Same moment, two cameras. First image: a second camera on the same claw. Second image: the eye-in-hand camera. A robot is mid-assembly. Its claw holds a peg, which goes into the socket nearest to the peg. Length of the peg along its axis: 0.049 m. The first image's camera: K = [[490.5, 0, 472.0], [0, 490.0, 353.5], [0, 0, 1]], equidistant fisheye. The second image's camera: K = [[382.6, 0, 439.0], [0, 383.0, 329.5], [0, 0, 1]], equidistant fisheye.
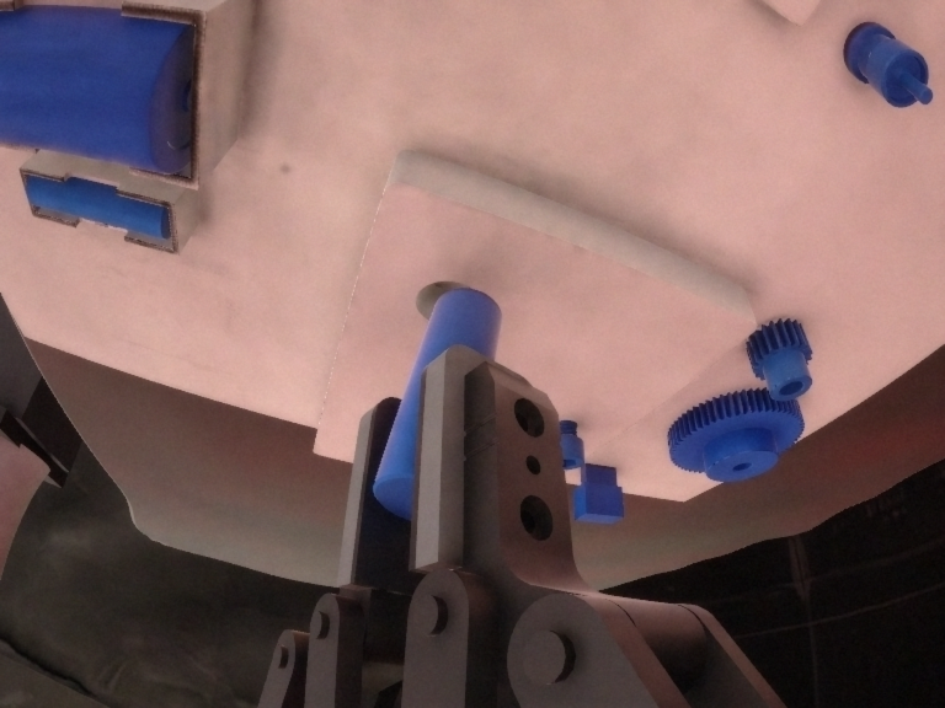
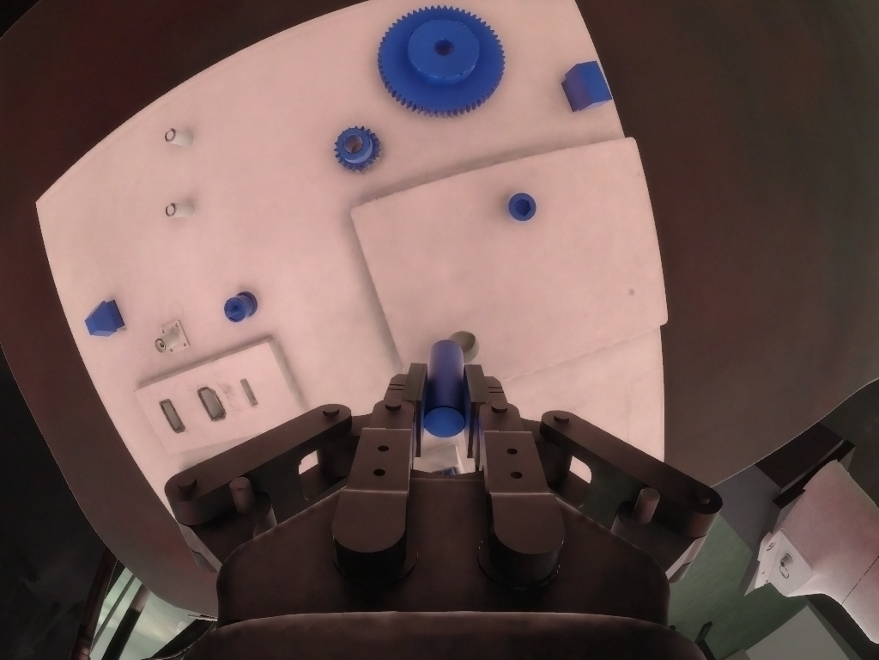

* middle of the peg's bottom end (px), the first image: (468, 314)
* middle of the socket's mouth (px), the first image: (449, 305)
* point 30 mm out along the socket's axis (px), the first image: (437, 408)
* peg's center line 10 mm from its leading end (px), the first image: (460, 343)
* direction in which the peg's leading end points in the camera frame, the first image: [0.16, -0.68, 0.72]
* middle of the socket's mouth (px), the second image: (462, 347)
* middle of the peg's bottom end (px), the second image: (446, 353)
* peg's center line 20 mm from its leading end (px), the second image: (445, 377)
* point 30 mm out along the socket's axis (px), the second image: (470, 370)
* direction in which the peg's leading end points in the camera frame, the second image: [0.03, -0.46, 0.89]
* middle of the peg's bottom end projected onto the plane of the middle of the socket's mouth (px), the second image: (444, 347)
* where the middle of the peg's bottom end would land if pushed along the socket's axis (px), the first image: (470, 287)

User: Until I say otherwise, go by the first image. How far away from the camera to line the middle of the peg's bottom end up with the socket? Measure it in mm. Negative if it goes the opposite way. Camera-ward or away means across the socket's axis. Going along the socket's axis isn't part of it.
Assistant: 7

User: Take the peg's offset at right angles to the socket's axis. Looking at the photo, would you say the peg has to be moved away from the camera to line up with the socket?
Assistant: Yes

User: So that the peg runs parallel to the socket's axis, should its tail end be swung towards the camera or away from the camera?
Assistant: away

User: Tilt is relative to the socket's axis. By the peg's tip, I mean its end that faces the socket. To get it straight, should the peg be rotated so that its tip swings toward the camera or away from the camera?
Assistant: Toward the camera

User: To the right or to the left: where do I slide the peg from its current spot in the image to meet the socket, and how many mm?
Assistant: To the left, 5 mm

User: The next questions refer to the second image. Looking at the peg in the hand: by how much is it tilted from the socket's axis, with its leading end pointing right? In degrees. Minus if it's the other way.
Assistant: 7.5

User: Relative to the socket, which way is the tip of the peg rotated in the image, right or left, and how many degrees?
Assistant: Right, 7.5 degrees
